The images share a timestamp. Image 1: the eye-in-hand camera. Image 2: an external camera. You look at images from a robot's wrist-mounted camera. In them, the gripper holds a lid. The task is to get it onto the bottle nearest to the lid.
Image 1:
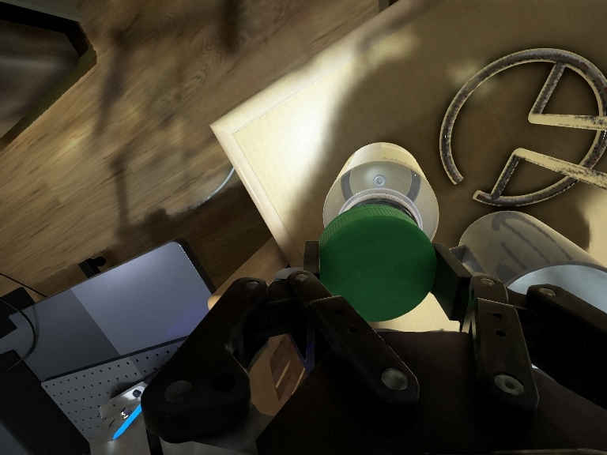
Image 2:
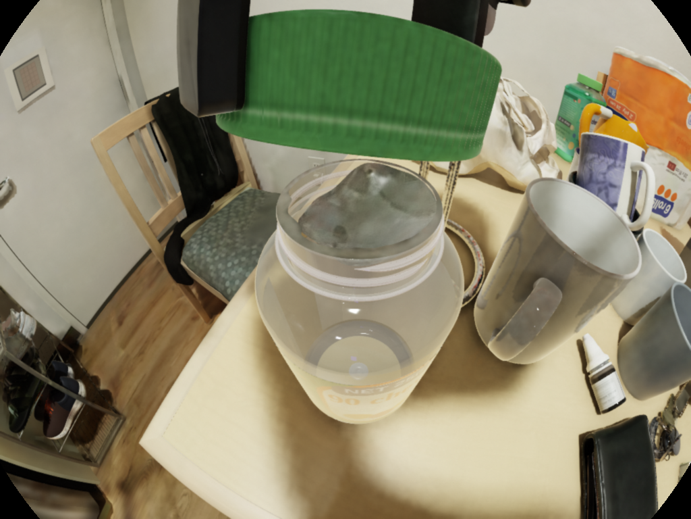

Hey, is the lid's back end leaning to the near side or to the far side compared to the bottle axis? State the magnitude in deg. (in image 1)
near side, 1°

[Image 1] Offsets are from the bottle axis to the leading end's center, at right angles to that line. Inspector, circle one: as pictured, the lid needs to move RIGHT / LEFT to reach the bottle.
Right

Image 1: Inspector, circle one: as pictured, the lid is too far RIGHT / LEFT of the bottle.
Left

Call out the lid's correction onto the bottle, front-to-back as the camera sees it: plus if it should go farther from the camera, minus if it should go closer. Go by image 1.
-1.6 mm

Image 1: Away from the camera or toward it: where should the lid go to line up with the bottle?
Toward it

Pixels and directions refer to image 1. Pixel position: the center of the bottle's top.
(377, 235)

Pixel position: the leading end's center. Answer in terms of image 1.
(369, 256)

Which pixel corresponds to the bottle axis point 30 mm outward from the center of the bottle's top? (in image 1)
(377, 257)

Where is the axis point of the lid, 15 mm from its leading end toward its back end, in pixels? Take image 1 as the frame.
(375, 269)

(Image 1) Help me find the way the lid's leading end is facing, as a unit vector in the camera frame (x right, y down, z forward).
[0.02, -0.35, 0.94]

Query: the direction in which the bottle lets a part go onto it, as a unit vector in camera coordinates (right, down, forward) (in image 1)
[0.23, -0.36, 0.91]

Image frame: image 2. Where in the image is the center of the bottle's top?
(359, 197)

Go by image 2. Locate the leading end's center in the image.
(350, 116)

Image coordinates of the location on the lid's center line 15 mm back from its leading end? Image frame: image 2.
(358, 53)

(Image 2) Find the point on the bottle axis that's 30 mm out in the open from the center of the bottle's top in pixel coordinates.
(358, 94)

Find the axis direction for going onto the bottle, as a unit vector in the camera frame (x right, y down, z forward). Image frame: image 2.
[0.04, 0.67, 0.74]

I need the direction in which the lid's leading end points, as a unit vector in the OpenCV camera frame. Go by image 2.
[-0.11, 0.76, 0.64]

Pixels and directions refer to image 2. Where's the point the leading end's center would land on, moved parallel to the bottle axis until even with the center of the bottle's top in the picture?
(353, 204)

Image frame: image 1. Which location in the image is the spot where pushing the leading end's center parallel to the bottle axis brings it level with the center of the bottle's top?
(371, 238)
